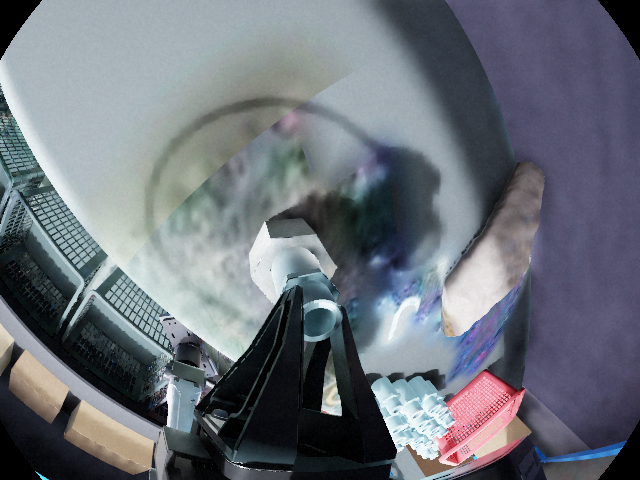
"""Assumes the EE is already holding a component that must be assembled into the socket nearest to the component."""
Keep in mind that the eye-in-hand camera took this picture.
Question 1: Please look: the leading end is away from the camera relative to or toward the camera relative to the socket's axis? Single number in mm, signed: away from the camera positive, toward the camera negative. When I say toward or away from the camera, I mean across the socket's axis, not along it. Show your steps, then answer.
Leading end at (294, 268), socket at (295, 273)
Gap along the axis ≈ 1.1 mm
Pushed straight in, it lands at (293, 267)
Its miss has a component of 6.1 px toward the camera
Scale that way ≈ 1.29 px/mm
Offset = 6.1 / 1.29 = 4.7 mm
Answer: -4.7

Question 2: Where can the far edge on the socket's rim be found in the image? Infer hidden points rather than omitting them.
(304, 293)

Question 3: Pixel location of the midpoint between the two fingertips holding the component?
(313, 301)

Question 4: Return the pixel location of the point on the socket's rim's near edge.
(285, 251)

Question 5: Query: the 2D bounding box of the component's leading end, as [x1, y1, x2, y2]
[271, 246, 316, 288]

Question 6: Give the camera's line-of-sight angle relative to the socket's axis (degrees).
29°

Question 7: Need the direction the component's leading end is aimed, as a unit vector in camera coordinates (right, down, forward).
[-0.27, -0.33, 0.90]

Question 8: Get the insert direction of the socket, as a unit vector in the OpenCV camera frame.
[-0.28, -0.32, 0.90]

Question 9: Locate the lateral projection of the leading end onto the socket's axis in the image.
(295, 274)

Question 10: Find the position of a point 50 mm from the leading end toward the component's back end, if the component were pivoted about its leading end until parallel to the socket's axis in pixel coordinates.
(313, 309)

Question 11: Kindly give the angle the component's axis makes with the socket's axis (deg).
1°
